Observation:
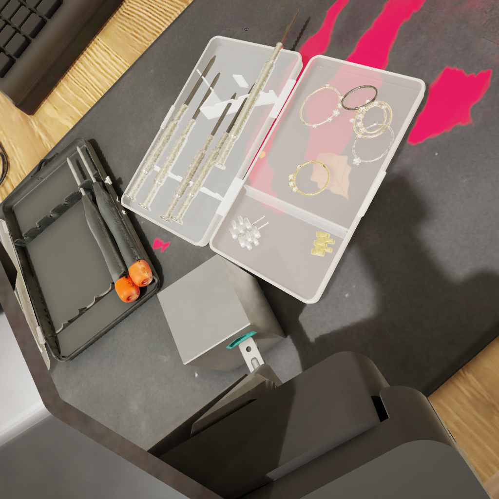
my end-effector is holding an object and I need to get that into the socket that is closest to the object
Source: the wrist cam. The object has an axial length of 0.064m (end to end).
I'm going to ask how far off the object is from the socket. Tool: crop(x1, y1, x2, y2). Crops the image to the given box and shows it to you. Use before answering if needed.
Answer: crop(200, 300, 300, 400)
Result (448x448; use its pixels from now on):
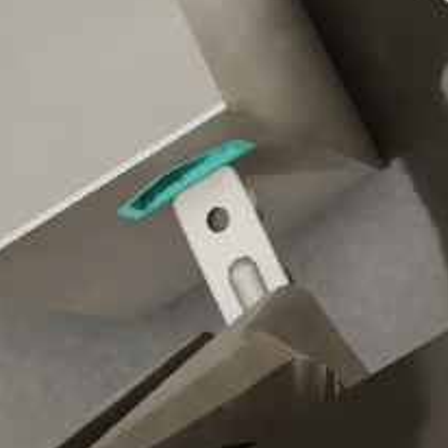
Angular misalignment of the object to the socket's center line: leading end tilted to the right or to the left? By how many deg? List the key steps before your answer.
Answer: Leading end at (201, 178)
10 mm back along its center line: (249, 280)
If it were straight, that would be at (248, 280)
The difference has a component of 0.9 px to the right
At about 11.68 px/mm, that's 0.9 / 11.68 = 0.1 mm
Its rear end leans asin(0.1 / 10) = 1° that way, so its leading end points to the left
So: 1° left
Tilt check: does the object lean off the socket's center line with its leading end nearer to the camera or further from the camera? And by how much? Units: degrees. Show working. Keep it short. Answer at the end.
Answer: If it were straight, the object would be seen about 72° from end-on
It's seen about 72° from end-on
Its rear end leans 72 - 72 = 0°
So: 0°
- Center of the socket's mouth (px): (180, 177)
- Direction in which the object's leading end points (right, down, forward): [-0.42, -0.78, 0.46]
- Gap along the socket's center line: 1.4 mm
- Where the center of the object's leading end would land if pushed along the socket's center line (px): (194, 164)
